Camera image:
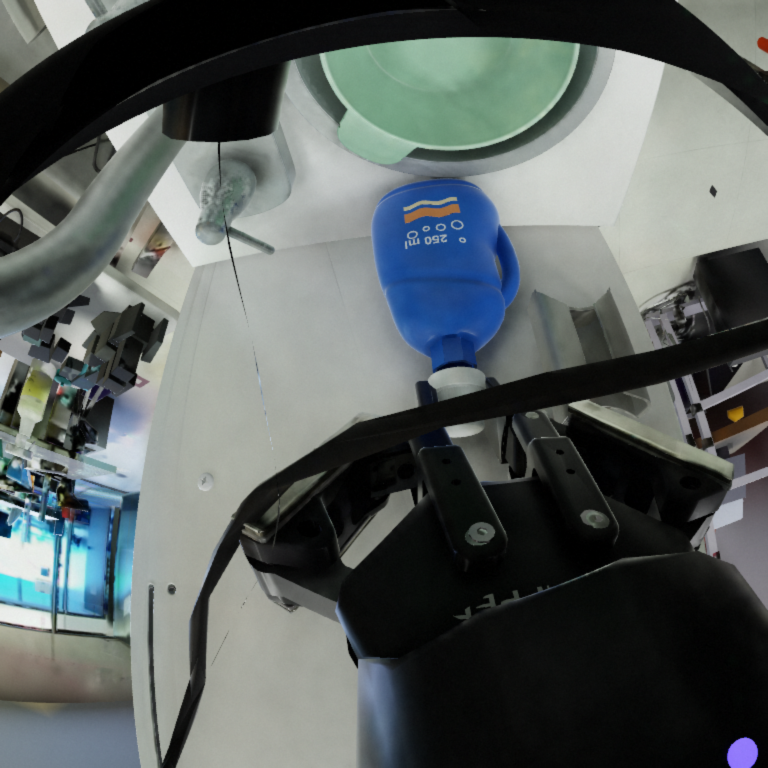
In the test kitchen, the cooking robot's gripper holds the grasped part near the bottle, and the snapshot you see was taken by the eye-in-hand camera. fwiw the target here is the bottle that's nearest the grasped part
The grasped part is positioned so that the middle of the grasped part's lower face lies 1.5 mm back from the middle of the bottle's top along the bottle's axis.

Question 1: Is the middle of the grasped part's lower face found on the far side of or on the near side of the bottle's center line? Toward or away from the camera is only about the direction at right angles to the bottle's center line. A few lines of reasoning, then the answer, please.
Leading end at x=456, y=378, bottle at x=455, y=371
Gap along the axis ≈ 1.5 mm
Pushed straight on, it lands at x=455, y=375
Its miss has a component of 4.3 px to the far side
Scale that way ≈ 1.09 px/mm
Offset = 4.3 / 1.09 = 3.9 mm
Final answer: far side
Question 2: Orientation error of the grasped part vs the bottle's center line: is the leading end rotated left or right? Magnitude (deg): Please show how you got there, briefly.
Leading end at x=456, y=378
20 mm back along its center line: x=461, y=423
If it were straight, that would be at x=461, y=422
The difference has a component of 0.7 px left
At about 2.43 px/mm, that's 0.7 / 2.43 = 0.3 mm
Its rear end leans asin(0.3 / 20) = 1° that way, so its leading end points right
Final answer: right, 1°
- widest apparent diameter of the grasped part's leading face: 58 px
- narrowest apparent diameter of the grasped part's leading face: 24 px
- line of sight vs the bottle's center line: 62°
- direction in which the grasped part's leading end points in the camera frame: [-0.03, -0.91, 0.41]
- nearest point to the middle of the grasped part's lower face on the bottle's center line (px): x=455, y=374
